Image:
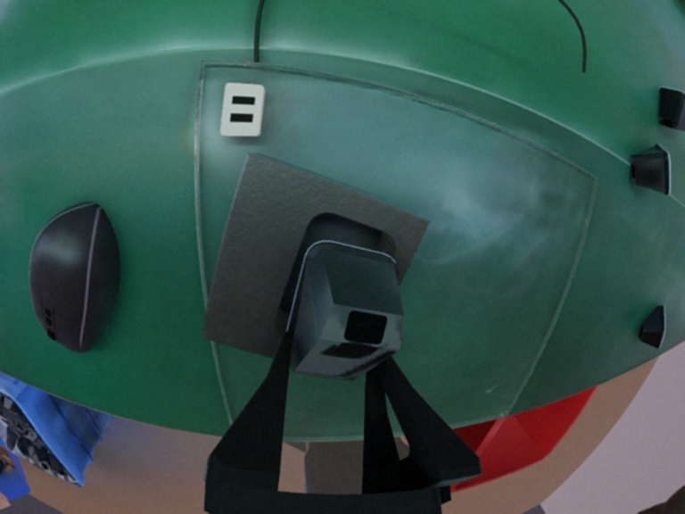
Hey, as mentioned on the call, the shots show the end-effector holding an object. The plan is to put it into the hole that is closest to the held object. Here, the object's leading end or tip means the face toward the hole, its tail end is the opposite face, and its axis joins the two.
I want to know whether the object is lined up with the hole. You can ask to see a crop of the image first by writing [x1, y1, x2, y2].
[180, 140, 460, 420]
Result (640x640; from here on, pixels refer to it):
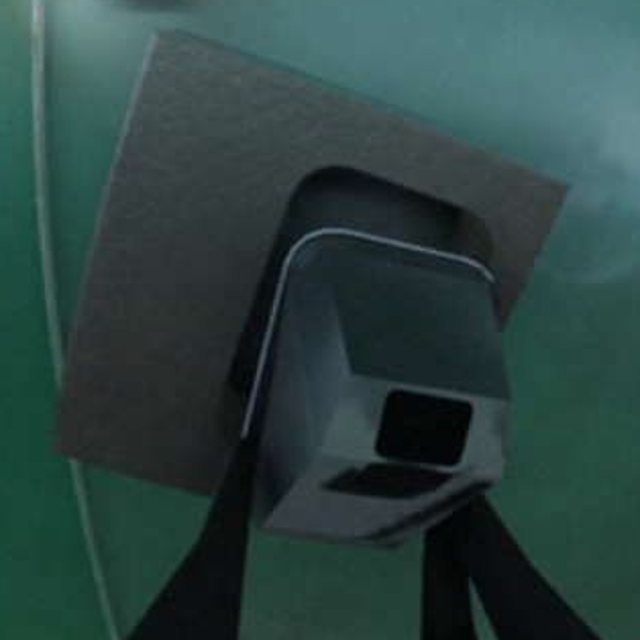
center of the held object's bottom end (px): x=358, y=390
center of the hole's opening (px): x=349, y=340
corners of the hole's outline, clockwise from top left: x=306, y=151, x=507, y=224, x=383, y=487, x=204, y=443
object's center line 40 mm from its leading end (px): x=383, y=515
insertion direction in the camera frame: [-0.14, -0.35, 0.93]
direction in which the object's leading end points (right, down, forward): [-0.12, -0.37, 0.92]
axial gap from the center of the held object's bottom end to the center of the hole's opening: 4 mm
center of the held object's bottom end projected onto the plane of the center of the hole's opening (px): x=355, y=382
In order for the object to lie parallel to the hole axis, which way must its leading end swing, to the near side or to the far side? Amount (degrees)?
far side, 1.4°
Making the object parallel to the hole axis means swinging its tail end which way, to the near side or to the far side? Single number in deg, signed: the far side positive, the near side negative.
-1.4
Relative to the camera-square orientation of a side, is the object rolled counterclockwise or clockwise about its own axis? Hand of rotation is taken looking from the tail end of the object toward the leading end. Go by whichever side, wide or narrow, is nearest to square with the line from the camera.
clockwise
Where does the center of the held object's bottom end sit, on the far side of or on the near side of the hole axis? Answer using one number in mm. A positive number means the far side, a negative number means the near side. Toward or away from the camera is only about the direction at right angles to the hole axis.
11
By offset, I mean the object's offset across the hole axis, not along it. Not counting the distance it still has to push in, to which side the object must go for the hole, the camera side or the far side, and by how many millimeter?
To the camera side, 11 mm.
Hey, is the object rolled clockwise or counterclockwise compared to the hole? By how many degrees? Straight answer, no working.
counterclockwise, 5.8°
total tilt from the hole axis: 1.9°
